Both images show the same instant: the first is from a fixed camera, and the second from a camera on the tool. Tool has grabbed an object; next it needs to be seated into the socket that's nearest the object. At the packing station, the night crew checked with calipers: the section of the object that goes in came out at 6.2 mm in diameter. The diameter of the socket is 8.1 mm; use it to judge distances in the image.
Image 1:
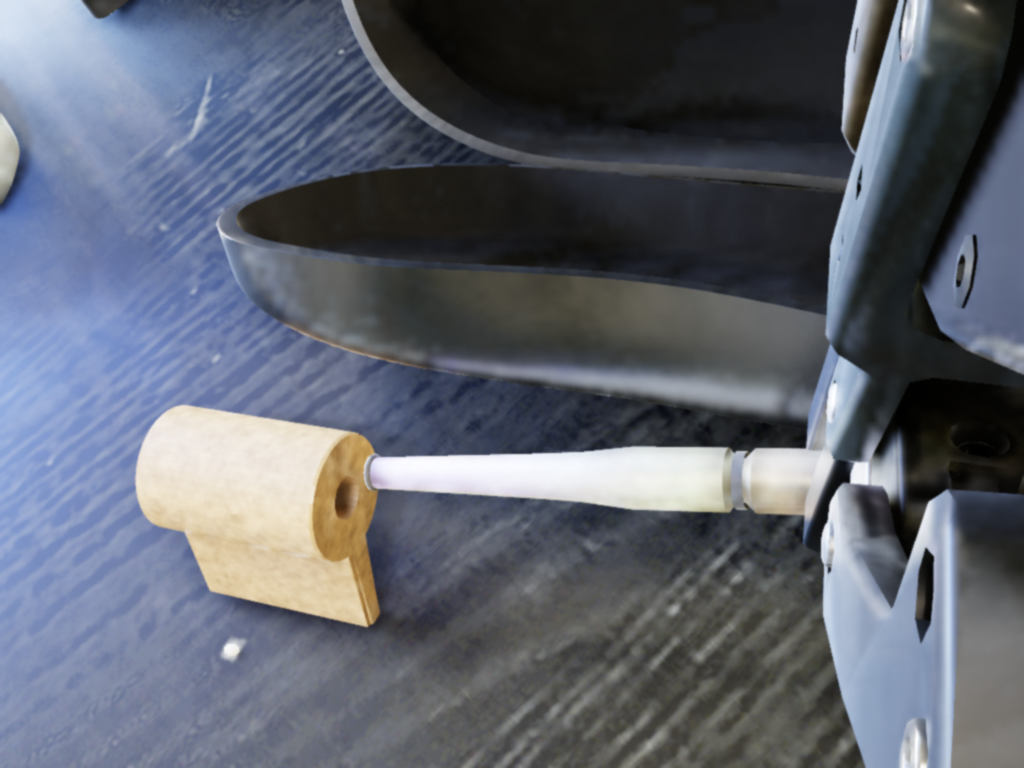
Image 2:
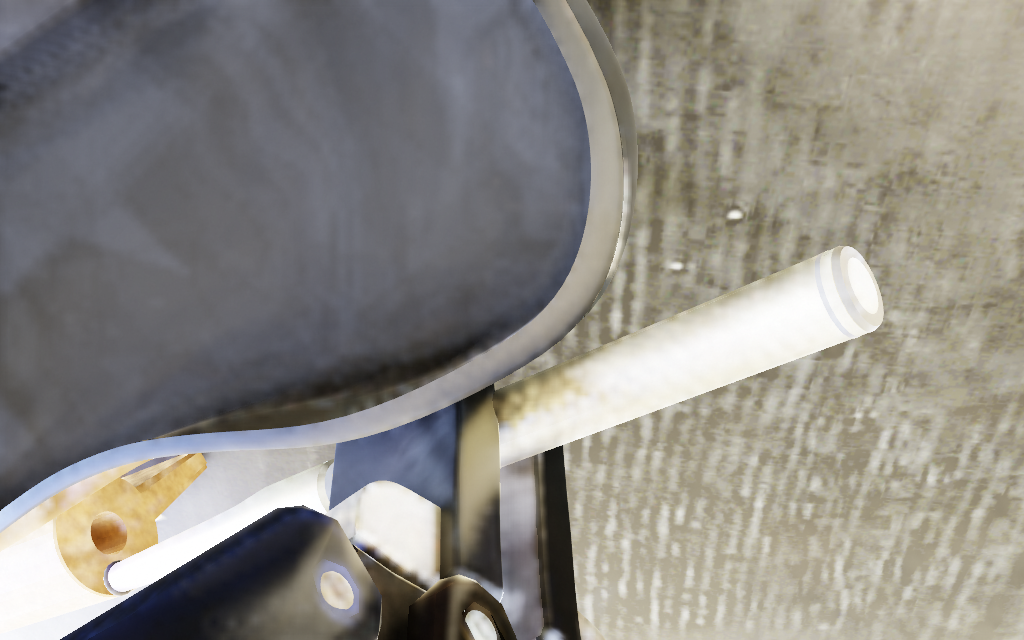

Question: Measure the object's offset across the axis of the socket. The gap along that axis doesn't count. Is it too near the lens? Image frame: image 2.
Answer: Yes
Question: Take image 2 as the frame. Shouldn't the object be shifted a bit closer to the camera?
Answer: No
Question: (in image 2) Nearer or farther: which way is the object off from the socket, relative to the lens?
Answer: Nearer
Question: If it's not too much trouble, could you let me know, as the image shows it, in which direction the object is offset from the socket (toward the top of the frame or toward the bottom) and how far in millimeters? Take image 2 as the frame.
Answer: Toward the bottom of the frame, 8.1 mm
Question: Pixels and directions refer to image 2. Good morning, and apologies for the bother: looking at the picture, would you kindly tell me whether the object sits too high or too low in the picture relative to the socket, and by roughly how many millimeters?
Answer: Too low, by 8.1 mm
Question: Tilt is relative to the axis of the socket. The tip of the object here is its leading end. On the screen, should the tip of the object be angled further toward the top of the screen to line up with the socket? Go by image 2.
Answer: Yes
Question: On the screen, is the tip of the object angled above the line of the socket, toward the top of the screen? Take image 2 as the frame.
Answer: No
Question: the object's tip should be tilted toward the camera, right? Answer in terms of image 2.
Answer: yes
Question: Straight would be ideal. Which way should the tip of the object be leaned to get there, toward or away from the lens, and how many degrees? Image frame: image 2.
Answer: Toward the lens, 7°
